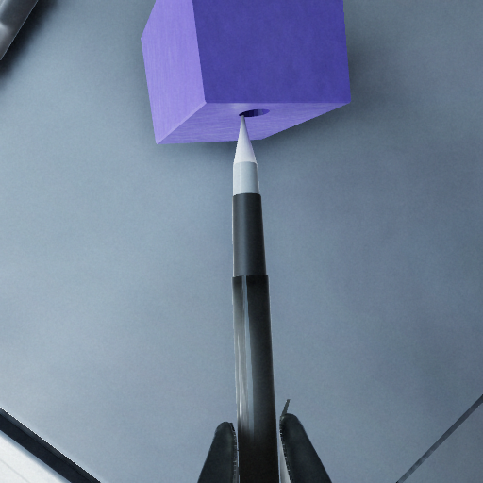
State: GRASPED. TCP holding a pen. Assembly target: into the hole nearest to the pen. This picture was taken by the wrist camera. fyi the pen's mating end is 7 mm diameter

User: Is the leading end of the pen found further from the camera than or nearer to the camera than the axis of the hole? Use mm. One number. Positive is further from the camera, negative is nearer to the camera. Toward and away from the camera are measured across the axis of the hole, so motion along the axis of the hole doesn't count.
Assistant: +0.2

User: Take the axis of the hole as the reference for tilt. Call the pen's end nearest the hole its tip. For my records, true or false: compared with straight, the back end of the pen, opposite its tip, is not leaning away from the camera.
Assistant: True

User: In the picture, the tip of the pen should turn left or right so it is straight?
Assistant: left

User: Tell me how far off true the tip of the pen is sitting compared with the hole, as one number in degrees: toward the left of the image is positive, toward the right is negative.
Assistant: -4°

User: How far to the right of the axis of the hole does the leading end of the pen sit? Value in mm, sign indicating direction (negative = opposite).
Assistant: -3.3

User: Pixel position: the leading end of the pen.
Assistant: x=242, y=116

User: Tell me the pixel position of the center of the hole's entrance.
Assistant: x=254, y=113

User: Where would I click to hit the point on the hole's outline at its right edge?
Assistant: x=269, y=111

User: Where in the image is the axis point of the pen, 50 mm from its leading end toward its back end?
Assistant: x=250, y=291

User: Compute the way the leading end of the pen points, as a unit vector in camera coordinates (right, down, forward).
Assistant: [-0.04, -0.99, 0.16]

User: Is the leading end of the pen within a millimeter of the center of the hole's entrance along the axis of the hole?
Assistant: yes

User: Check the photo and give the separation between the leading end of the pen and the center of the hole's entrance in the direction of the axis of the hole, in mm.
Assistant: 0.3 mm

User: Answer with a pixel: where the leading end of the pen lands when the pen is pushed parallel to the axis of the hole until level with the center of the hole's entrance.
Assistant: x=242, y=114

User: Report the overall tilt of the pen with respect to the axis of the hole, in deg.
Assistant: 16°
